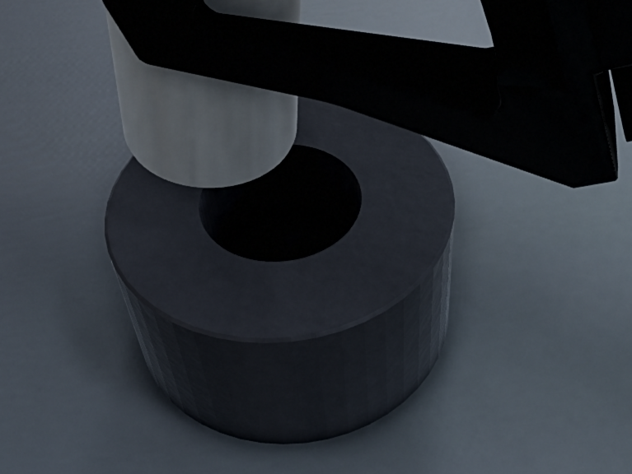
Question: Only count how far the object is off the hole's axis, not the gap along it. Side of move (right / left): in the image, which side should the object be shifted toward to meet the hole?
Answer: Right
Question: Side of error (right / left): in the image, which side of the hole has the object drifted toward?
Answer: Left
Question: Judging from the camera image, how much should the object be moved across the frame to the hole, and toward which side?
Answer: 11.7 mm toward the right
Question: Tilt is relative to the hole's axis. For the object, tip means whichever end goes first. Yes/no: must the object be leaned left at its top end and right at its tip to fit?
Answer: yes
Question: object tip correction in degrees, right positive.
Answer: 6
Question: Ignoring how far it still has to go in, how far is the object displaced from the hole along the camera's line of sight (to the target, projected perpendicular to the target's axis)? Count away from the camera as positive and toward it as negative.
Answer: +3.4 mm
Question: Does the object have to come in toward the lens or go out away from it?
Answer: in
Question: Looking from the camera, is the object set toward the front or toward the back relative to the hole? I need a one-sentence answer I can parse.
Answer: It is set toward the back.
